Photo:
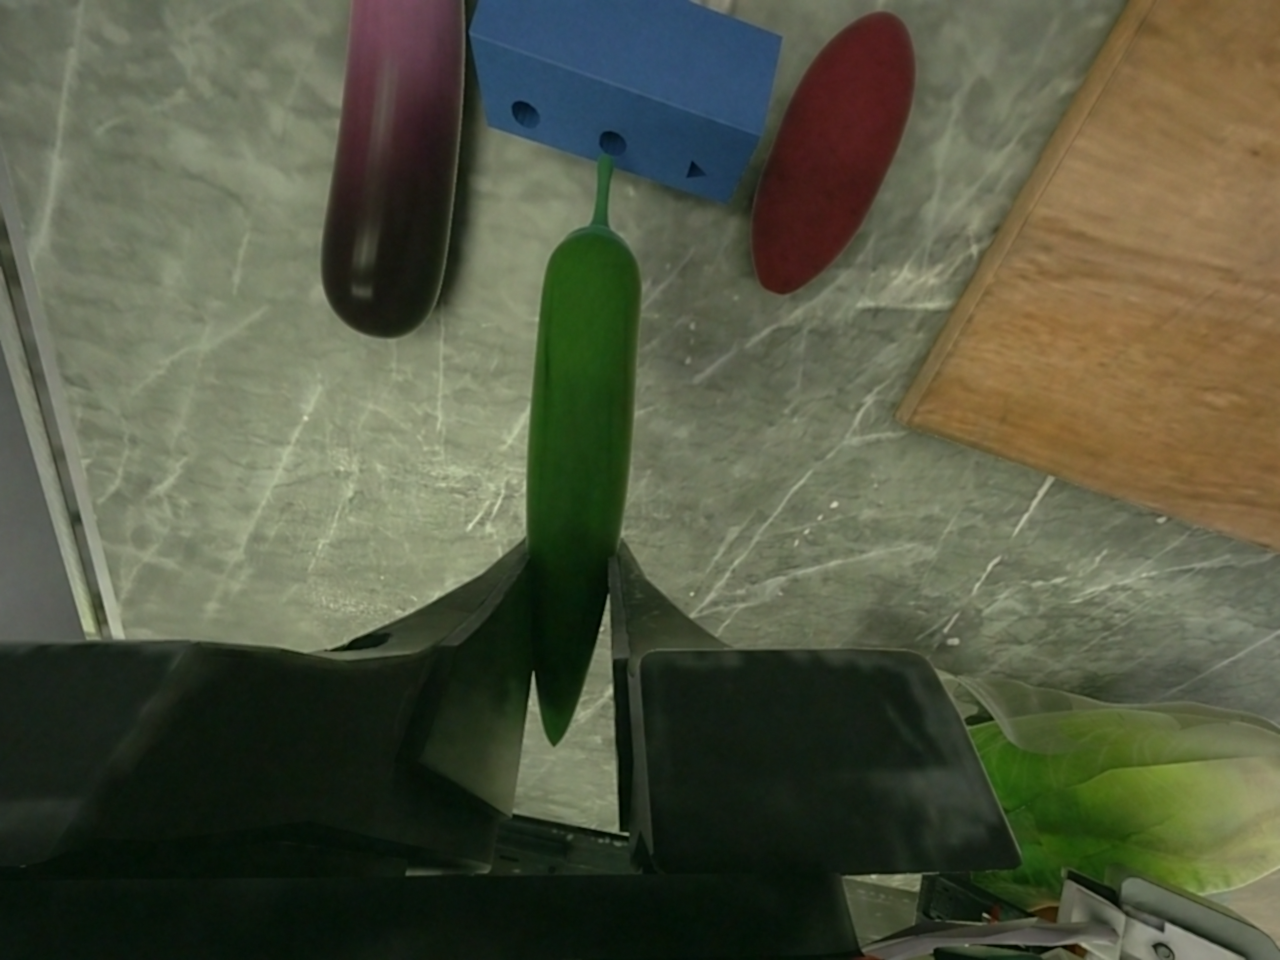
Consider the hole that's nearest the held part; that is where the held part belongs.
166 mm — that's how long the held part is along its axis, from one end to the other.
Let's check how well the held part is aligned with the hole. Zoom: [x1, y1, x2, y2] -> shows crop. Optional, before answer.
[530, 60, 700, 230]
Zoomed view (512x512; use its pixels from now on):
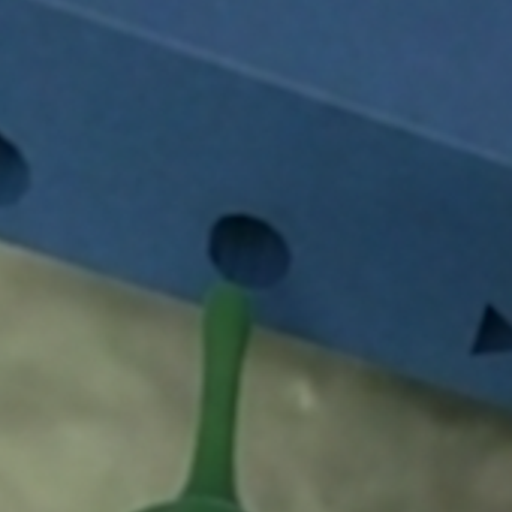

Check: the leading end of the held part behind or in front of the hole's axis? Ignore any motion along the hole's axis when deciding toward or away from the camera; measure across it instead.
In front
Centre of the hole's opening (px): (248, 253)
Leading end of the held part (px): (228, 299)
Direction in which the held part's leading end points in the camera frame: [0.07, -0.99, 0.10]

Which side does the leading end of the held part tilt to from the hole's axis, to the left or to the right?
Left
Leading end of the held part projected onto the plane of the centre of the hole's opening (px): (248, 221)

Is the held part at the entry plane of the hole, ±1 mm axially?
No
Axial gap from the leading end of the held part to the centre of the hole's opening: 8.6 mm
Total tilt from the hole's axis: 8.8°
